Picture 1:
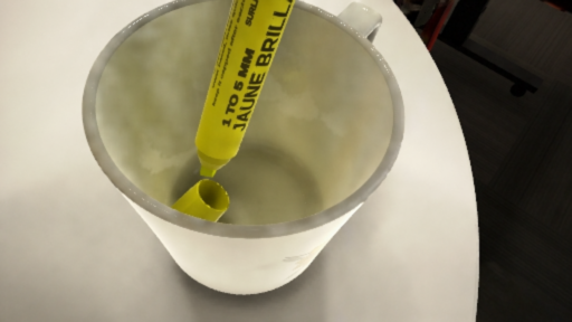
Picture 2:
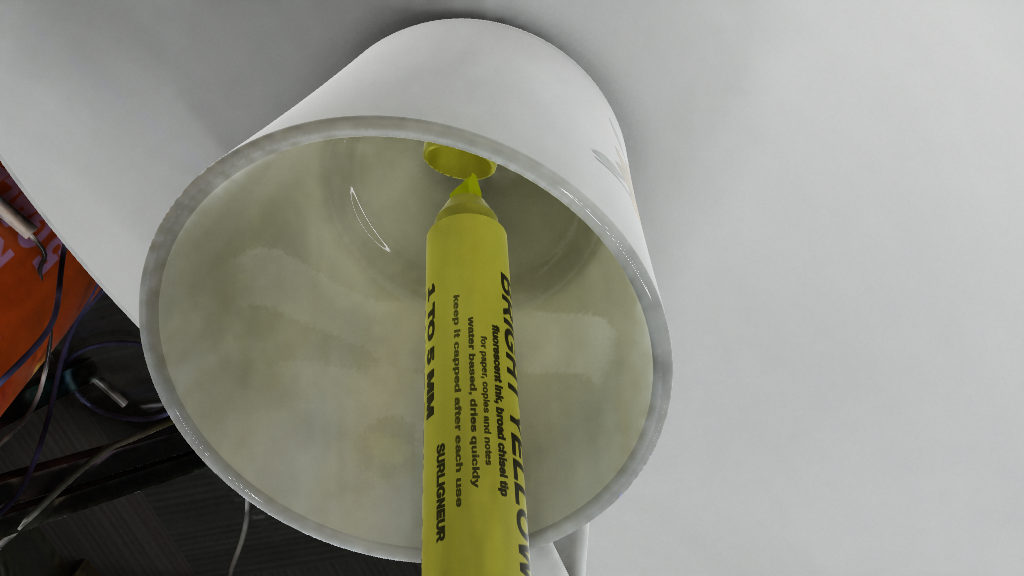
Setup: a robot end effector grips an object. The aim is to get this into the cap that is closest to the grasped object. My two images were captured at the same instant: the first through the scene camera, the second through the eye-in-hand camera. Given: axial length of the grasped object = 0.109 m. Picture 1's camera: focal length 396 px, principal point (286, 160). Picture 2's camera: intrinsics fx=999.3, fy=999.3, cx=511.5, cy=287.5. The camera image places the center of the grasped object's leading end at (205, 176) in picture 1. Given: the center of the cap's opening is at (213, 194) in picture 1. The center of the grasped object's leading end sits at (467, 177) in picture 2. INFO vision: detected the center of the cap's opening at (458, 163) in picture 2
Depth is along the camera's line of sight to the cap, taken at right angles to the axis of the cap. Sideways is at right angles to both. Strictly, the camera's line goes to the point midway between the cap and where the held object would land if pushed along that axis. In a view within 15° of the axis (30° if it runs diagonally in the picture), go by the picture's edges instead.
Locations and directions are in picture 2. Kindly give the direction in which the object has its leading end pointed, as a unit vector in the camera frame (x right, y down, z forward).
[-0.05, -0.81, 0.58]

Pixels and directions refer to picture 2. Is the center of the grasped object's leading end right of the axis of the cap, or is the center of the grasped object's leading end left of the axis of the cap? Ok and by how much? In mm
2.4 mm right

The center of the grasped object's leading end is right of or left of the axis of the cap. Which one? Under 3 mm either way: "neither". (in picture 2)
neither

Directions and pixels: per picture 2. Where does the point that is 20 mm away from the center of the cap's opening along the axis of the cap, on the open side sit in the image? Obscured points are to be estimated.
(440, 247)

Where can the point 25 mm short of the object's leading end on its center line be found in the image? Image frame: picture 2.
(470, 274)

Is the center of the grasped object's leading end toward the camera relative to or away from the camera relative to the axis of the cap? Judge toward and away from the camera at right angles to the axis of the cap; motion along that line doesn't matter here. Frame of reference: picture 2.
Toward

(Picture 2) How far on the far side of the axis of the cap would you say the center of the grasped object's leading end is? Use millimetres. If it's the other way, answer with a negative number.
-8.3

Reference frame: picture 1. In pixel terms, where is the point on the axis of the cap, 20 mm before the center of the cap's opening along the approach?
(243, 165)

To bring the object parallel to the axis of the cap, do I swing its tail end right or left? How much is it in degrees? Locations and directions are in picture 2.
10° left

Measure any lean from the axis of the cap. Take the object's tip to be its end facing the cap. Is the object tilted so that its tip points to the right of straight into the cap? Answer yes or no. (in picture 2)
no

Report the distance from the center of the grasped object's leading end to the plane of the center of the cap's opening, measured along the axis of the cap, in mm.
6.9

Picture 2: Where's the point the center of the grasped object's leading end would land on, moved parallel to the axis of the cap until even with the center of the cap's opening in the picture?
(473, 148)

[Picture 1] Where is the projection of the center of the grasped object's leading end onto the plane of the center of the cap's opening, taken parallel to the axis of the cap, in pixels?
(195, 187)

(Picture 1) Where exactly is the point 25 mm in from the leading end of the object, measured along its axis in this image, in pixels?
(221, 124)

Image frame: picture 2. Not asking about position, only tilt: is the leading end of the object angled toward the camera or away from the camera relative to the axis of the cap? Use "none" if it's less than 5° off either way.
Away

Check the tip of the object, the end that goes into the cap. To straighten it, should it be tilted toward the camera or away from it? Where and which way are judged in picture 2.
Toward the camera

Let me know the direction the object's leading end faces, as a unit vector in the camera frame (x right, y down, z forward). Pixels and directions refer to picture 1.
[-0.35, 0.76, 0.55]

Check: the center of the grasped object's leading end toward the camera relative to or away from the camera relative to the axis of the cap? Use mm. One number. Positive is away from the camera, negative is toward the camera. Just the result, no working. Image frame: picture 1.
-4.4

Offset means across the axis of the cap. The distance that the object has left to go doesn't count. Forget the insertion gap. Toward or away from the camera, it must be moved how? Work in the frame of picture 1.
Away from the camera

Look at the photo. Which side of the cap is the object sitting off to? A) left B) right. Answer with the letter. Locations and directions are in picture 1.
A

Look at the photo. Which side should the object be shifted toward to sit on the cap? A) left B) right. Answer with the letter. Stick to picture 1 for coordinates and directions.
B
